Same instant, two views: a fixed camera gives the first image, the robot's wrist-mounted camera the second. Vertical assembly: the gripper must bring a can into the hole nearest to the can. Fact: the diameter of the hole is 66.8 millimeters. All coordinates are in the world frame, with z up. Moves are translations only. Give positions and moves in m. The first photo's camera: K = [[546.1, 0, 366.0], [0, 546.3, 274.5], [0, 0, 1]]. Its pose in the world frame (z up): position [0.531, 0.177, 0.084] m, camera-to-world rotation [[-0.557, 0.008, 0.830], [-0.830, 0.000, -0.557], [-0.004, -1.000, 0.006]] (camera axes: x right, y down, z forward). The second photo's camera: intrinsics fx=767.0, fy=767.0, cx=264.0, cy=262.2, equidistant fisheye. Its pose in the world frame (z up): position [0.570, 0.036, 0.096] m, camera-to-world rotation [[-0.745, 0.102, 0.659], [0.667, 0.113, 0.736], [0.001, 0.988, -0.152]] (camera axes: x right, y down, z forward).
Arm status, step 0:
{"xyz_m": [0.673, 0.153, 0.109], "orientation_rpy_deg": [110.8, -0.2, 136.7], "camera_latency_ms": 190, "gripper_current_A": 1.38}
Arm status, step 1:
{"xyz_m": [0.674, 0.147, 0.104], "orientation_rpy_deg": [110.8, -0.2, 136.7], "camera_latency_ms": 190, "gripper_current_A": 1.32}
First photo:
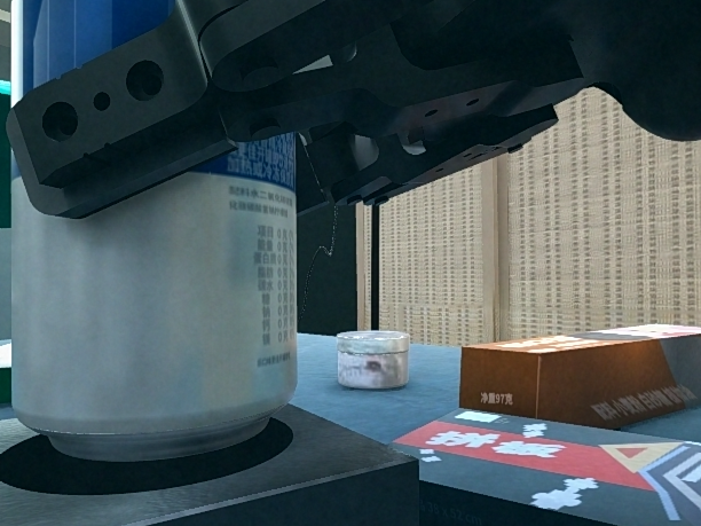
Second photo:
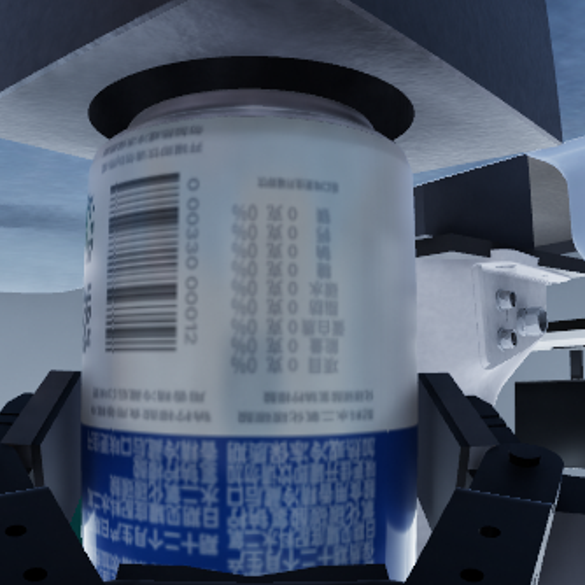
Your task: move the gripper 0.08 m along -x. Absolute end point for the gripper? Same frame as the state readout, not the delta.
[0.594, 0.147, 0.104]
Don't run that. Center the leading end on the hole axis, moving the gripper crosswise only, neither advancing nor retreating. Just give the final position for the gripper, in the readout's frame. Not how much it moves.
[0.676, 0.149, 0.104]
